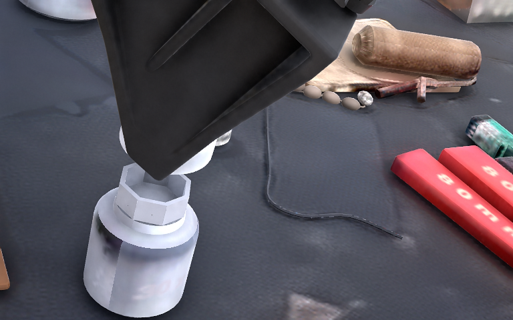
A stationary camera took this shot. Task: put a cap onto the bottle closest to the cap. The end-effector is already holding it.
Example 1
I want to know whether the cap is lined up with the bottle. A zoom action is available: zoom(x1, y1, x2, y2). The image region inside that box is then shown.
zoom(70, 80, 230, 240)
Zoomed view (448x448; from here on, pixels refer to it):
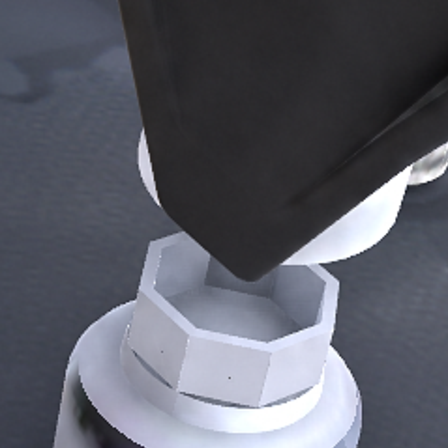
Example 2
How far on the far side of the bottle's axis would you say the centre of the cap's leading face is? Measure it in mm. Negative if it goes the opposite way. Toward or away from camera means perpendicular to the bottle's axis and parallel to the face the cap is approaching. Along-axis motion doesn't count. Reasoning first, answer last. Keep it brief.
Lower end at [267, 185], bottle at [241, 285]
Gap along the axis ≈ 11.6 mm
Pushed straight on, it lands at [246, 273]
Its miss has a component of 12.3 px away from the camera
Scale that way ≈ 5.58 px/mm
Offset = 12.3 / 5.58 = 2.2 mm
Answer: 2.2
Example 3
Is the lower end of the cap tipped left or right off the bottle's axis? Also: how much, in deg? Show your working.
Lower end at [267, 185]
10 mm back along its center line: [287, 110]
If it were straight, that would be at [287, 104]
The difference has a component of 2.0 px right
At about 10.03 px/mm, that's 2.0 / 10.03 = 0.2 mm
Its back end leans asin(0.2 / 10) = 1° that way, so its lower end points left
Answer: Left, 1°
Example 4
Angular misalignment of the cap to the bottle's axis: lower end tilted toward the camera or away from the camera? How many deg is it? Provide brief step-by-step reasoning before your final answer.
If it were straight, the cap would be seen about 56° from end-on
It's seen about 50° from end-on
Its back end leans 56 - 50 = 6° toward the camera, so its lower end points away from the camera
Answer: Away, 6°
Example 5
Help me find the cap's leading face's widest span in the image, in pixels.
264 px
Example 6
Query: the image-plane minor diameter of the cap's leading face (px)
165 px
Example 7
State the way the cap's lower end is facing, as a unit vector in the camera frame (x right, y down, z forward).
[-0.27, 0.73, 0.62]
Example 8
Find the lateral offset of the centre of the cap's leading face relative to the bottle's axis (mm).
2.2 mm
